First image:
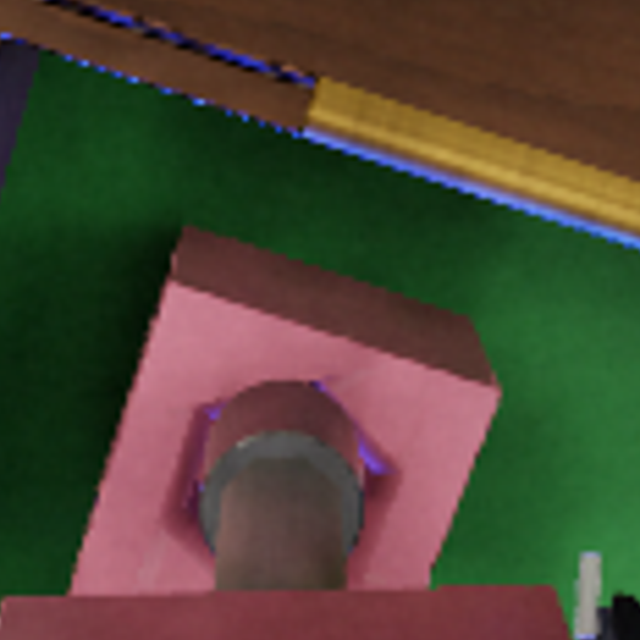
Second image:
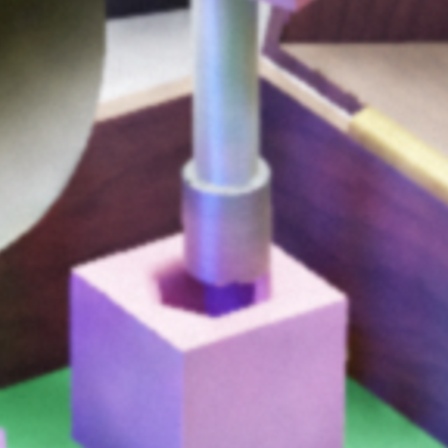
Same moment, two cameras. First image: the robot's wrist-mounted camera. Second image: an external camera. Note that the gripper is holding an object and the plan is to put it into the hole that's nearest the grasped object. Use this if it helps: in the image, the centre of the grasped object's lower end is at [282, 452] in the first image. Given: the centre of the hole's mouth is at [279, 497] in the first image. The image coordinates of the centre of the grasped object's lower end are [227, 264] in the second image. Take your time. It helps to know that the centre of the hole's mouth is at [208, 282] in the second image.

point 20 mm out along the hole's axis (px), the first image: [279, 583]
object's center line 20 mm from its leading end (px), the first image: [280, 541]
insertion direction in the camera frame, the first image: [0.07, -0.36, 0.93]
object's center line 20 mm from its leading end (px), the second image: [226, 129]
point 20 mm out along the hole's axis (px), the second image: [210, 146]
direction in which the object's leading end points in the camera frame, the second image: [0.00, 0.85, 0.52]
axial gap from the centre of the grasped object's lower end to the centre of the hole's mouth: 1.0 mm
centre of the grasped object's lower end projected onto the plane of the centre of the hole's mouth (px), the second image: [227, 271]
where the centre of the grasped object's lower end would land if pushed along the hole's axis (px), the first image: [282, 448]
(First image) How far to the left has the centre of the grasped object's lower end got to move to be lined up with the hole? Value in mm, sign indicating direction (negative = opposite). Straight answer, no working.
0.2
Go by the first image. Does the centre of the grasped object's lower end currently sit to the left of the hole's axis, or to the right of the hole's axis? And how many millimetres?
0.2 mm right
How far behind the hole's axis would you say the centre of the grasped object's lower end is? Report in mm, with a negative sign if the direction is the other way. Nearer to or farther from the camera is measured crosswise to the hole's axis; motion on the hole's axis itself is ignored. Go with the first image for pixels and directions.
-3.8
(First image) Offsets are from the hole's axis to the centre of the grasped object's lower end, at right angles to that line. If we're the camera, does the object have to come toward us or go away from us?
away from us
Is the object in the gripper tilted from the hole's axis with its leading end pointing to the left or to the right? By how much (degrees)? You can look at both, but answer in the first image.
0.3 deg right
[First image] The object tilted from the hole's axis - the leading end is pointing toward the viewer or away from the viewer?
toward
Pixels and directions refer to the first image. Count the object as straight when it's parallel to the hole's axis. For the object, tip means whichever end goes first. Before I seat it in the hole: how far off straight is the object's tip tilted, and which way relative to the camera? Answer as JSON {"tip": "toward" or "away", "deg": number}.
{"tip": "toward", "deg": 1.5}
